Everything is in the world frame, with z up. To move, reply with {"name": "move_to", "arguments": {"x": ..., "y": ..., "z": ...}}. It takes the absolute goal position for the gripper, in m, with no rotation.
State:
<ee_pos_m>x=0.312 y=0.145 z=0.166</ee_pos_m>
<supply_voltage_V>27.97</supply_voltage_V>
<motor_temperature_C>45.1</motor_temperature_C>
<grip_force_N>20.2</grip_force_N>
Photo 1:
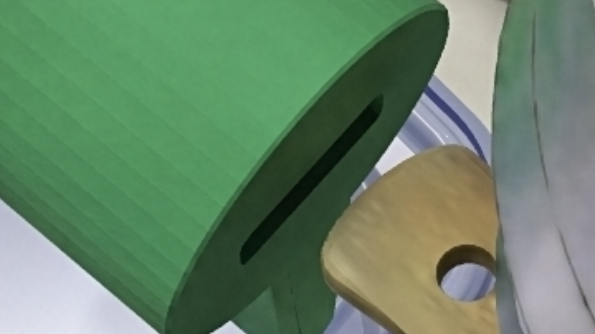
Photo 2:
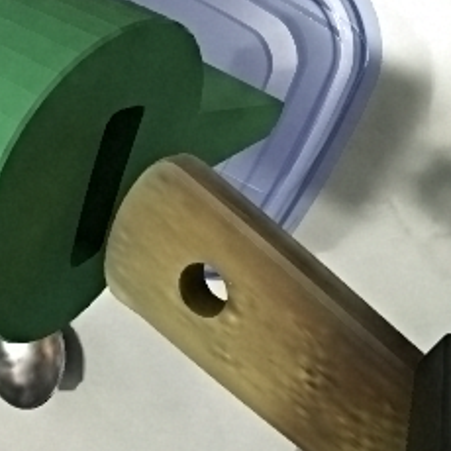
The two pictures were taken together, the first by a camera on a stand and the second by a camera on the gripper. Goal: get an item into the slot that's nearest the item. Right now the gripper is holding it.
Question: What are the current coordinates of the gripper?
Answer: x=0.312 y=0.145 z=0.166
